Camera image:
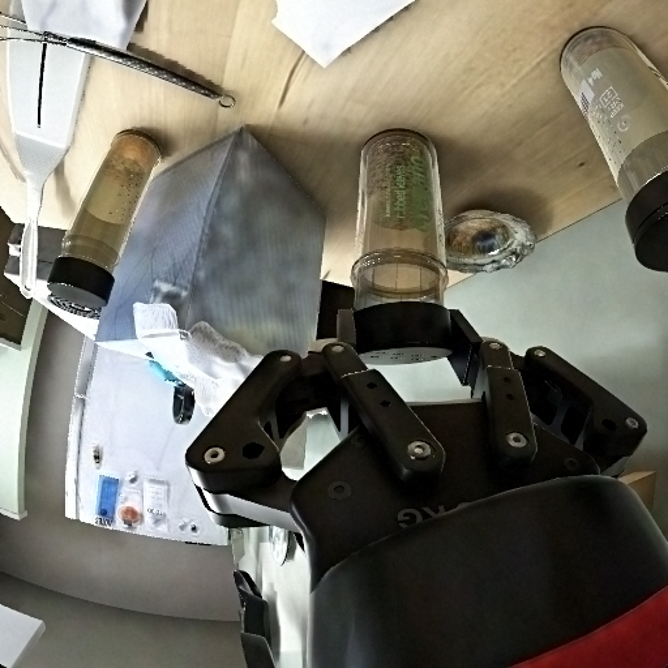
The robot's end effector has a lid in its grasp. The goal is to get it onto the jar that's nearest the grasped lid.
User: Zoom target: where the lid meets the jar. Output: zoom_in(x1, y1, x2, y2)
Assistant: zoom_in(300, 200, 490, 390)
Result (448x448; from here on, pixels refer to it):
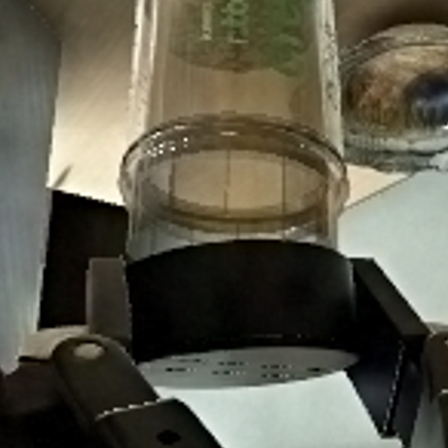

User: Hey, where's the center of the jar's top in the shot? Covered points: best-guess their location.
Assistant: (231, 255)

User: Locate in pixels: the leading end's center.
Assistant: (232, 277)

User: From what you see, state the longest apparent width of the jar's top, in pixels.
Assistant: 211 px

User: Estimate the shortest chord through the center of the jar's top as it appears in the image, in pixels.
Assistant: 74 px

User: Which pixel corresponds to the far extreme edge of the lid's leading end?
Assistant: (230, 306)

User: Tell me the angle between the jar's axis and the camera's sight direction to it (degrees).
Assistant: 70°

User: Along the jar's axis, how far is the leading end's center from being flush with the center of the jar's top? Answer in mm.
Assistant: 3.4 mm

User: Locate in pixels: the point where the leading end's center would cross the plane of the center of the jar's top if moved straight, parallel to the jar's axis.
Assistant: (232, 261)

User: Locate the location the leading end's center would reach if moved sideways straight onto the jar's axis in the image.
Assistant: (231, 271)

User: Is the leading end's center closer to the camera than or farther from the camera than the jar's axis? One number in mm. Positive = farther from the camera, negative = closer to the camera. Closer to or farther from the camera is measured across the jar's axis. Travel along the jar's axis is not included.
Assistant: 4.0

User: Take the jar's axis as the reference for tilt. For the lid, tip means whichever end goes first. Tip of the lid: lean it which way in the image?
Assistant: Right

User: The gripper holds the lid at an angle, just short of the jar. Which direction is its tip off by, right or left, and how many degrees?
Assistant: Left, 6 degrees

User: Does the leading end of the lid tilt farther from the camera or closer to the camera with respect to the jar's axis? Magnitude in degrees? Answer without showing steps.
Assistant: Closer, 3°

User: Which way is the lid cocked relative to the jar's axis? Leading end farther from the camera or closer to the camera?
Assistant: Closer
